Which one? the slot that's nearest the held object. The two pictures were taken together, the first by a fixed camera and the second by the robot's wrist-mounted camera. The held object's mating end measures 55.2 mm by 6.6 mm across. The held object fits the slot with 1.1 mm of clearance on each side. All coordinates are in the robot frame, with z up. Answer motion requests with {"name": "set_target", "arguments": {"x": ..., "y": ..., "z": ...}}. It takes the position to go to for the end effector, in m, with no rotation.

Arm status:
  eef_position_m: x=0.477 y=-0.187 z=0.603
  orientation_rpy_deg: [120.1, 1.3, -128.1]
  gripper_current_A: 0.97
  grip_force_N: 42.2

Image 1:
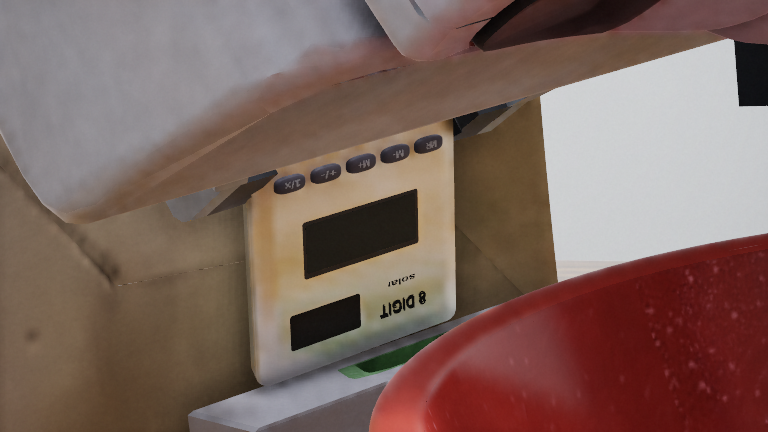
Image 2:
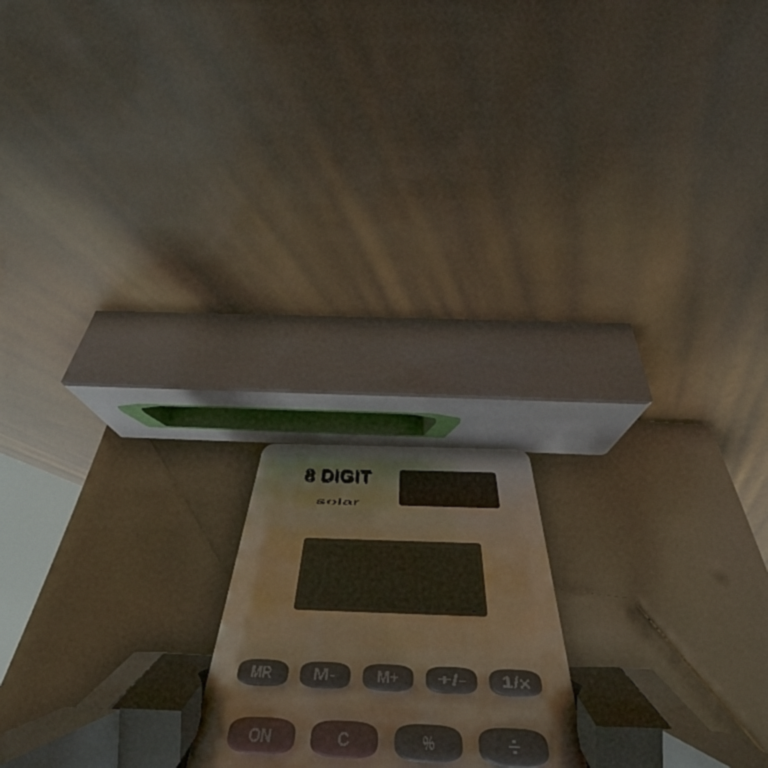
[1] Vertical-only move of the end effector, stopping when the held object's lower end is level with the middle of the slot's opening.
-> {"name": "set_target", "arguments": {"x": 0.477, "y": -0.187, "z": 0.602}}

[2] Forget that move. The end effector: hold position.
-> {"name": "set_target", "arguments": {"x": 0.477, "y": -0.187, "z": 0.603}}
